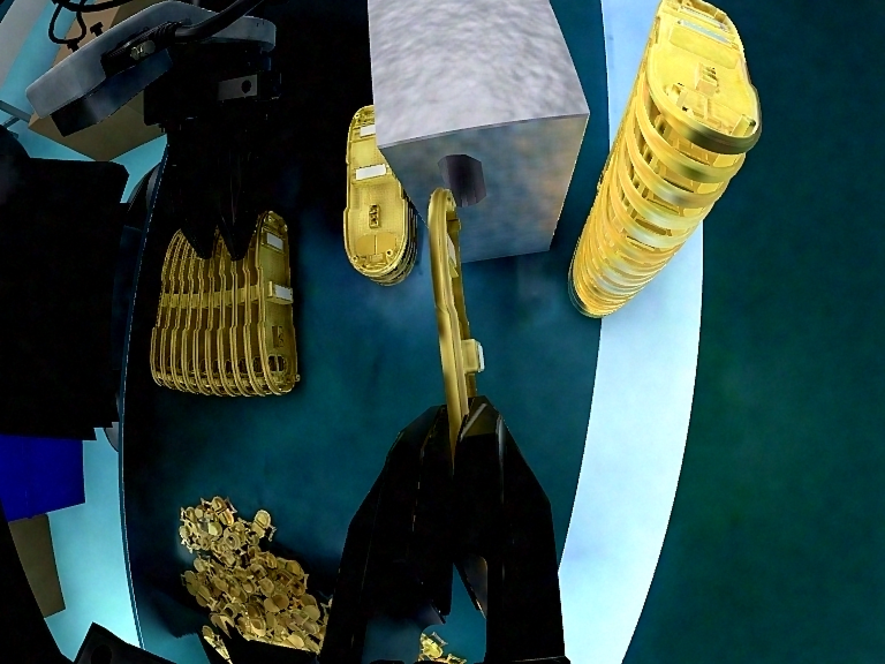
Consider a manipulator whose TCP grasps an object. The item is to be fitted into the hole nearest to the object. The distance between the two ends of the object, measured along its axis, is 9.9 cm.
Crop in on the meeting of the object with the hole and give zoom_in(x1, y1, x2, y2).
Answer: zoom_in(260, 150, 660, 550)
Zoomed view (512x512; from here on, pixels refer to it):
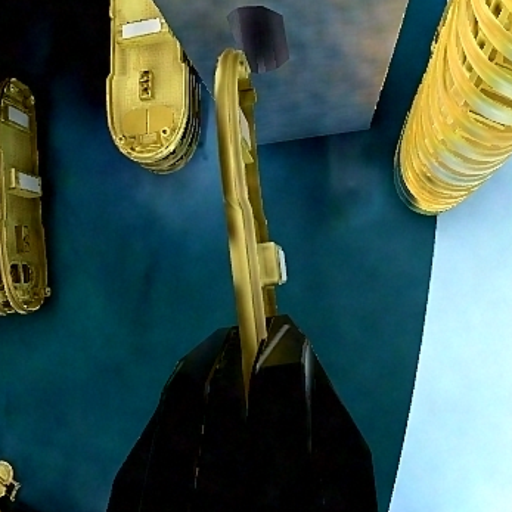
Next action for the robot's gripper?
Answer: Shift the object 6.7 mm to the right and 2.1 mm further from the camera. Then push it straight in.
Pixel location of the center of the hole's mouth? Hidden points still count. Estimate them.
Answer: [261, 42]
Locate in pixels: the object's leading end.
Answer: [233, 57]
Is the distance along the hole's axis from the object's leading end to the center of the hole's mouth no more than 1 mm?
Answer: no
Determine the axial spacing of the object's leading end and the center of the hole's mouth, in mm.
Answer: 3.6
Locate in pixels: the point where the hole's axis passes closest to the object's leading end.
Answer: [264, 56]
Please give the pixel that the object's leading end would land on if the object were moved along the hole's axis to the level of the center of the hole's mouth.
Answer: [231, 43]
